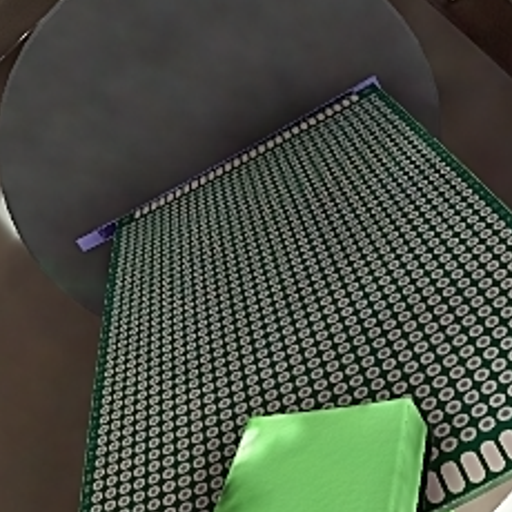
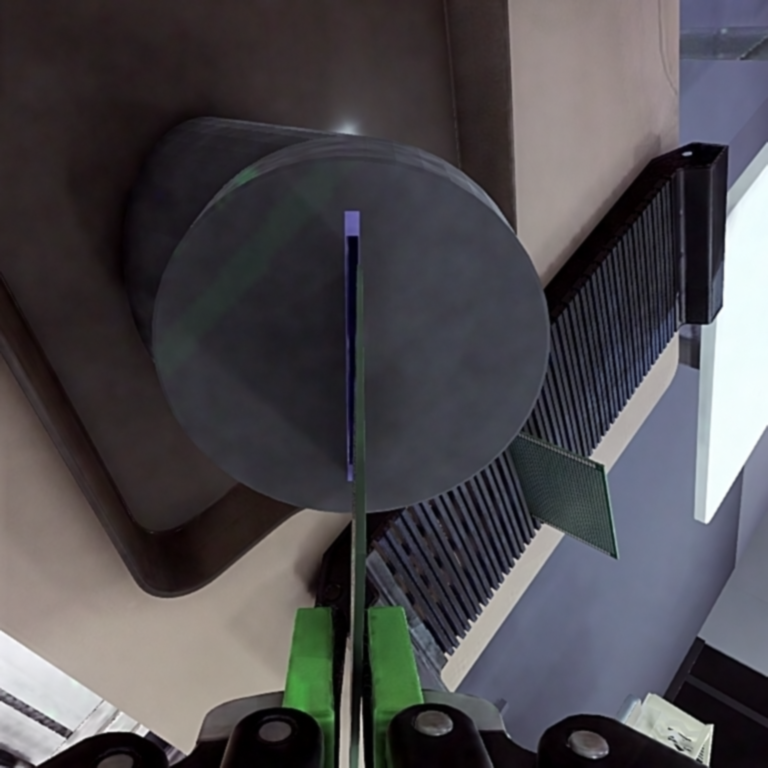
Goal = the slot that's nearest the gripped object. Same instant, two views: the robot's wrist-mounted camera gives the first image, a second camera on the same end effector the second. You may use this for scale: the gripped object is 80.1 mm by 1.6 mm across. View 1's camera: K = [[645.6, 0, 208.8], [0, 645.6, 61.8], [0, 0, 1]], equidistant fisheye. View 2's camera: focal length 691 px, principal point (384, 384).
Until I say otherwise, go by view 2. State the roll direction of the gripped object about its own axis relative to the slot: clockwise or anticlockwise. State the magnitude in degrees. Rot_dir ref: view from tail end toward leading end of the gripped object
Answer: Clockwise, 1 degree
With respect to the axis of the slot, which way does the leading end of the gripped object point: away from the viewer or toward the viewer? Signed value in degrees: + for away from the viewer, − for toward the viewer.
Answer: -1
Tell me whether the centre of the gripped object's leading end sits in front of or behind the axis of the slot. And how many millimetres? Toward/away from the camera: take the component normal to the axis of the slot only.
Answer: Behind, 6.9 mm
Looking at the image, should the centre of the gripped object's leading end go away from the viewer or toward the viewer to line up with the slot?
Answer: Toward
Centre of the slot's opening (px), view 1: (224, 169)
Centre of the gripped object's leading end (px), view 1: (244, 155)
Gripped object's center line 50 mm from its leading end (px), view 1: (272, 249)
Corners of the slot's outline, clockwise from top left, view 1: (96, 231), (352, 89), (358, 100), (103, 240)
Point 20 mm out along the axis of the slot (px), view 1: (230, 202)
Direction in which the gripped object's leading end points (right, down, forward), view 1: [-0.06, -0.24, 0.97]
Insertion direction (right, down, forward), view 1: [-0.05, -0.26, 0.97]
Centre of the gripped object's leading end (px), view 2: (356, 381)
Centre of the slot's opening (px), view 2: (352, 360)
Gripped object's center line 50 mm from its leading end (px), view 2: (356, 476)
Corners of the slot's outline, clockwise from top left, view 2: (345, 235), (358, 235), (358, 464), (348, 464)
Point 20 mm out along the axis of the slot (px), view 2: (352, 391)
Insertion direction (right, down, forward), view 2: [-0.02, -0.49, 0.87]
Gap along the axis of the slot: 1.6 mm
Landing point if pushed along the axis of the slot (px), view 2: (356, 379)
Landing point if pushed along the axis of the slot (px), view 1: (244, 153)
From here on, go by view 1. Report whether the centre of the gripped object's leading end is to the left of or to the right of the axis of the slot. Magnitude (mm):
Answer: Right, 6.2 mm
